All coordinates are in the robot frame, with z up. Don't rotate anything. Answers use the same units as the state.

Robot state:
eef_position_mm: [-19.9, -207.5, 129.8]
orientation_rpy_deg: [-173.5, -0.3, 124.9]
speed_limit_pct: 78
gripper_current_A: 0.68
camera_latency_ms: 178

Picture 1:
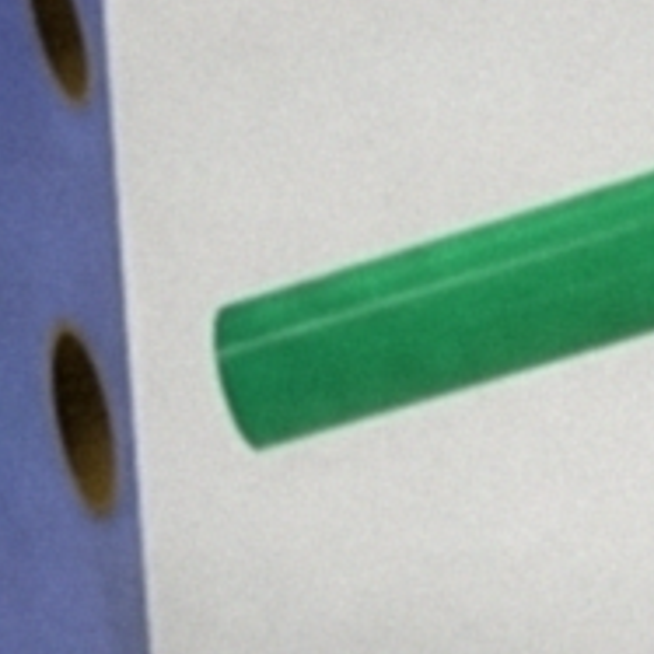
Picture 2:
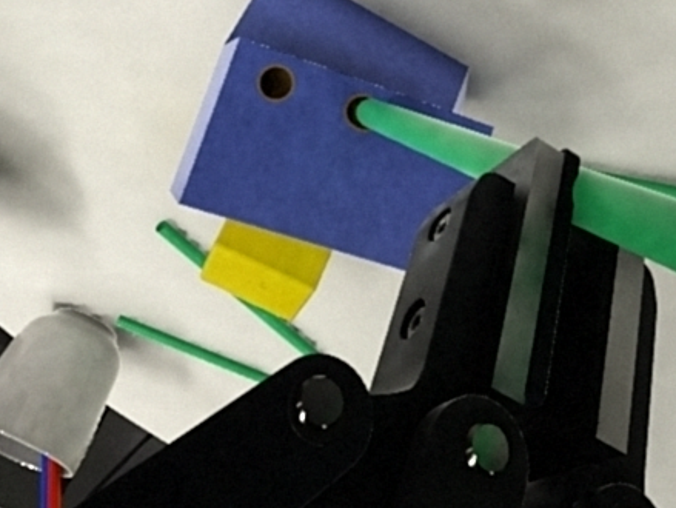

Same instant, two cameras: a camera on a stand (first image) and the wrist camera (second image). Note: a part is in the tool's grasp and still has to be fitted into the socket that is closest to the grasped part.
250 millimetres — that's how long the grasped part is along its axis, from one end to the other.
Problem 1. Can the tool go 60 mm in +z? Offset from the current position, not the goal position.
[0.0, 0.0, 60.0]
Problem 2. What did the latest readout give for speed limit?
78%
